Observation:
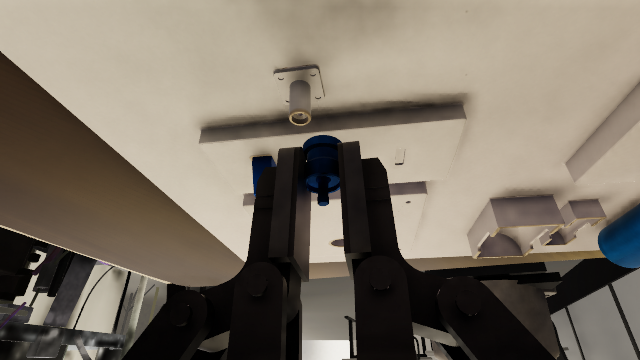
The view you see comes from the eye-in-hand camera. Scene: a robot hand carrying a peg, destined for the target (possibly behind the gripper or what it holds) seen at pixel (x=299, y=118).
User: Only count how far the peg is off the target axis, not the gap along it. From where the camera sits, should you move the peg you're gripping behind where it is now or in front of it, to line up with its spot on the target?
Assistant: Behind

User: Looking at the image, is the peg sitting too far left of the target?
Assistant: No

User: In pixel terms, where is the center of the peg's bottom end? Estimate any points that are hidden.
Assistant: (323, 146)

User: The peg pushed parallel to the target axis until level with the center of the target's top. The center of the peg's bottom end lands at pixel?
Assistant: (322, 115)

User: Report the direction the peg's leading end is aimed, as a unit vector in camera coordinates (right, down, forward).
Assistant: [0.00, -0.87, 0.50]

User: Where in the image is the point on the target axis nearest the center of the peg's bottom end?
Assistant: (298, 149)

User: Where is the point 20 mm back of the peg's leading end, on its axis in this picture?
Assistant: (323, 198)
